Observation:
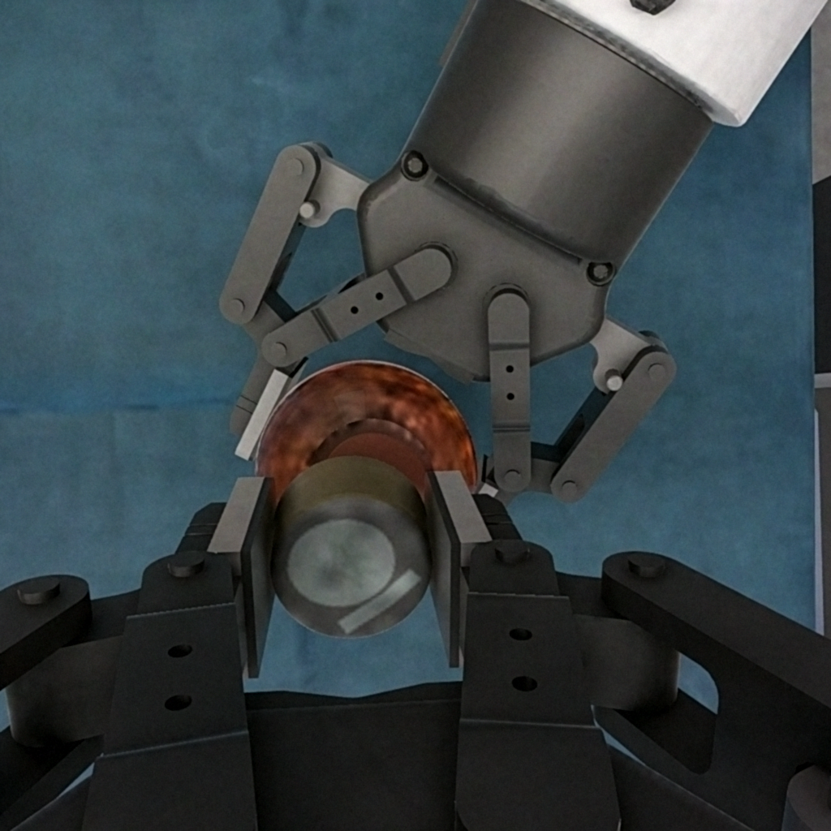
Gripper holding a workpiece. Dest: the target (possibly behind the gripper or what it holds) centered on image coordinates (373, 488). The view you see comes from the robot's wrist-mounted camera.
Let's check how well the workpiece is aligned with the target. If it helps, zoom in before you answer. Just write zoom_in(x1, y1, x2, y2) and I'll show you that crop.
zoom_in(200, 350, 450, 600)
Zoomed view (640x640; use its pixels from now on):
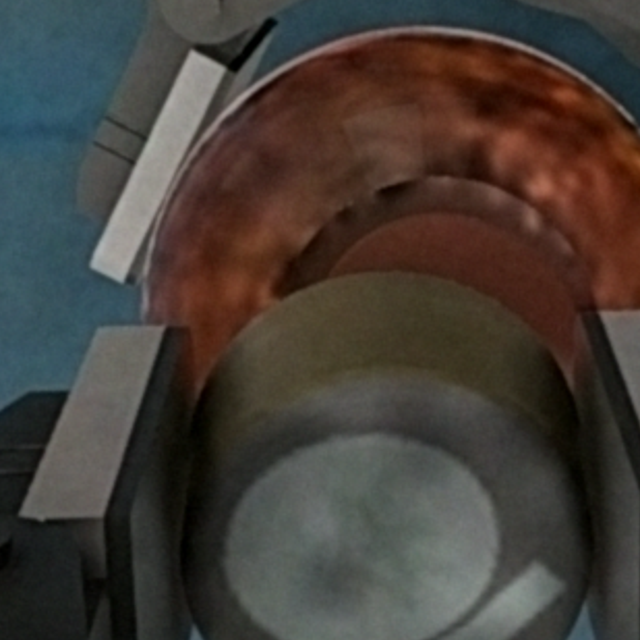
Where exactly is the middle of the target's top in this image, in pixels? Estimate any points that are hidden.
(444, 355)
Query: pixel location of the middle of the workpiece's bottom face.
(386, 454)
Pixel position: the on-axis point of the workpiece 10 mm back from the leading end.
(388, 513)
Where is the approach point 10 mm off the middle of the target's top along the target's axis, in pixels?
(448, 366)
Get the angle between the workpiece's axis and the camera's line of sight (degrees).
25.9
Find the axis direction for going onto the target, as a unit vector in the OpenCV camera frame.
[-0.09, 0.00, 1.00]
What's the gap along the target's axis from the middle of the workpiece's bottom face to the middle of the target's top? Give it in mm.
Unclear when looking along the axis: probably 19 to 38 mm. A look from the side would help.
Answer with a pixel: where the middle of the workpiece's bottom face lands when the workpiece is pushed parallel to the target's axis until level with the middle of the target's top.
(384, 419)
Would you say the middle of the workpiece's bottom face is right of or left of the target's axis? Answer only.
left
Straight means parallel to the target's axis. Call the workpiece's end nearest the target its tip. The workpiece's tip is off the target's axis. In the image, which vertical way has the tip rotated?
Up
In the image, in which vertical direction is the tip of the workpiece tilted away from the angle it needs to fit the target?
Up
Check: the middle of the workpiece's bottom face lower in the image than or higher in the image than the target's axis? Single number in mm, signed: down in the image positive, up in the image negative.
5.6
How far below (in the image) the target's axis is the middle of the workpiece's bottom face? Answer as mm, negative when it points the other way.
5.6
